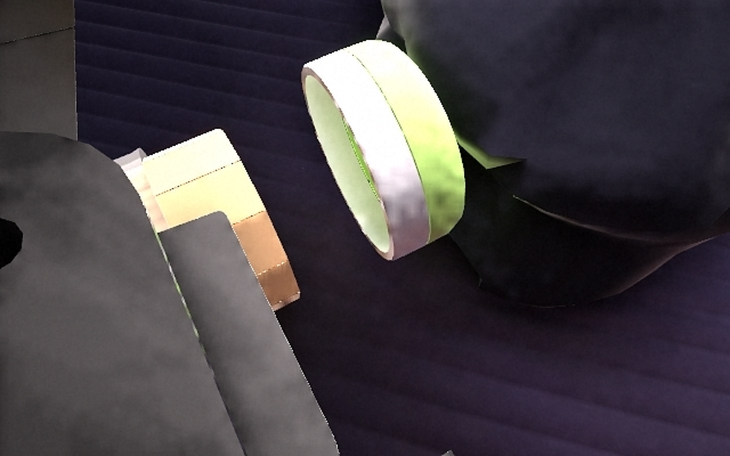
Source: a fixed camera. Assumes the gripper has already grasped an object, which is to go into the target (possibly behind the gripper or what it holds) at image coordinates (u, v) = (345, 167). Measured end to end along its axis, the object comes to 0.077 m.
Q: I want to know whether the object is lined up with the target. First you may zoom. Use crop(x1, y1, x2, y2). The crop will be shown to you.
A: crop(140, 0, 560, 420)
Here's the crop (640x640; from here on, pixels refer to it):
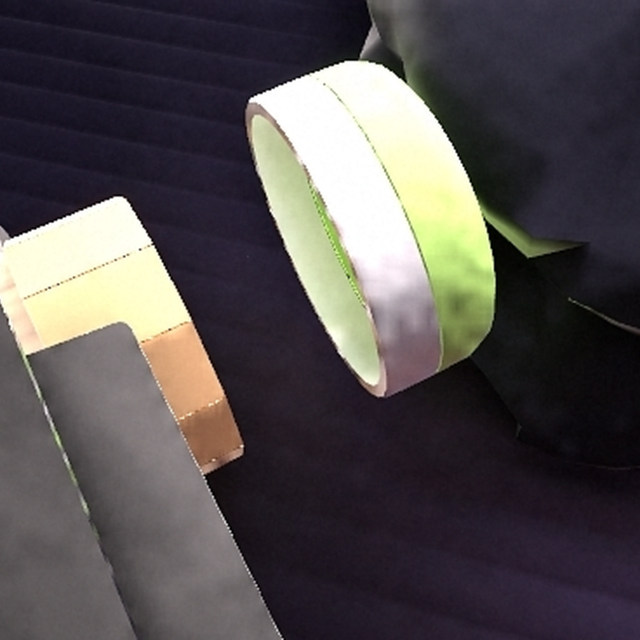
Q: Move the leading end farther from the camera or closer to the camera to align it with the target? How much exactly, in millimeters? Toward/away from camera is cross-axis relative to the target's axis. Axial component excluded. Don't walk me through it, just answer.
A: Closer, 1.1 mm
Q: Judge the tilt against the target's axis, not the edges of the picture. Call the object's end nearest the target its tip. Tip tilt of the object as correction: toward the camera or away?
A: As correction, the tip should be tilted 5° toward the camera.
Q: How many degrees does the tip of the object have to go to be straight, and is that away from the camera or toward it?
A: 5°, toward the camera
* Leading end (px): (181, 327)
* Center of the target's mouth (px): (312, 254)
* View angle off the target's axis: 80°
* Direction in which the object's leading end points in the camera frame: [0.87, -0.42, 0.24]
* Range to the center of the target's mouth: 11.1 cm
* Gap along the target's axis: 20.9 mm
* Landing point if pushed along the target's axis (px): (316, 266)
